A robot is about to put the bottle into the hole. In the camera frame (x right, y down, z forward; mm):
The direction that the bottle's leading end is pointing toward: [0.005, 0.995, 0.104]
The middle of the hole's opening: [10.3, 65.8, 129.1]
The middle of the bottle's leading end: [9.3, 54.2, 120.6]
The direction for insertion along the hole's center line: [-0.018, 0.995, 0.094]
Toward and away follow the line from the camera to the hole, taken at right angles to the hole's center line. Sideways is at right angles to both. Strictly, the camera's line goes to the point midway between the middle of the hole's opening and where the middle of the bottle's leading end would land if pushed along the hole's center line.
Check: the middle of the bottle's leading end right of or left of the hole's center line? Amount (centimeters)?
0.1 cm left

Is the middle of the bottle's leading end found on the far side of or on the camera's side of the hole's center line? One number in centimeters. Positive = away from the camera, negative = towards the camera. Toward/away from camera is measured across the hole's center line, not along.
-0.7

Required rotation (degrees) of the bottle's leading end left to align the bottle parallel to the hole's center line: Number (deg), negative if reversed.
1

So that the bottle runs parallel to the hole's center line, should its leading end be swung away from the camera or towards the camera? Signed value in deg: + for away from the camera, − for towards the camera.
-1
